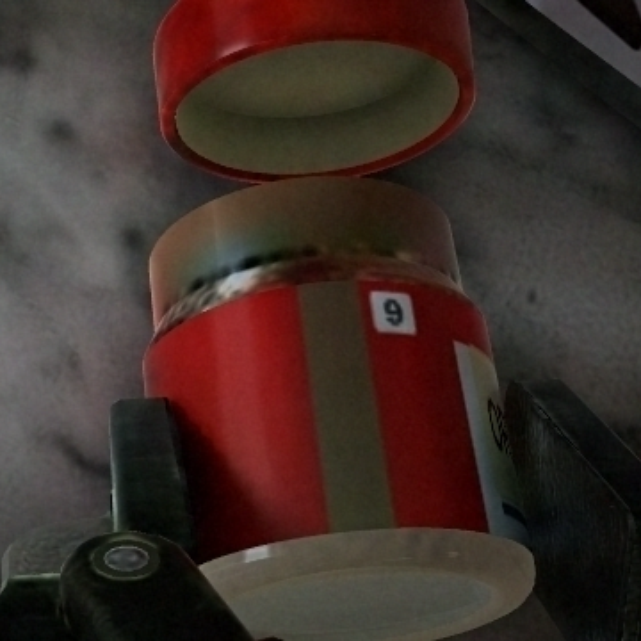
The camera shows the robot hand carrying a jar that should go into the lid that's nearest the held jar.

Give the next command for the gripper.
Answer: Tilt the jar's rear end 2 degrees left and 6 degrees away from the camera, pivoting on its leading end. Shift the jar 4.3 mm right. Then guide it straight in.
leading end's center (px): (298, 255)
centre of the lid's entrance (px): (316, 117)
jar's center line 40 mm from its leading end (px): (338, 543)
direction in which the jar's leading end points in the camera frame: [-0.06, -0.90, 0.44]
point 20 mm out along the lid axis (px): (330, 249)
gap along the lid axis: 20.6 mm
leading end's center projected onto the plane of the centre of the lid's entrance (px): (284, 119)
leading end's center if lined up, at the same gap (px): (330, 253)
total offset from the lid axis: 4.3 mm
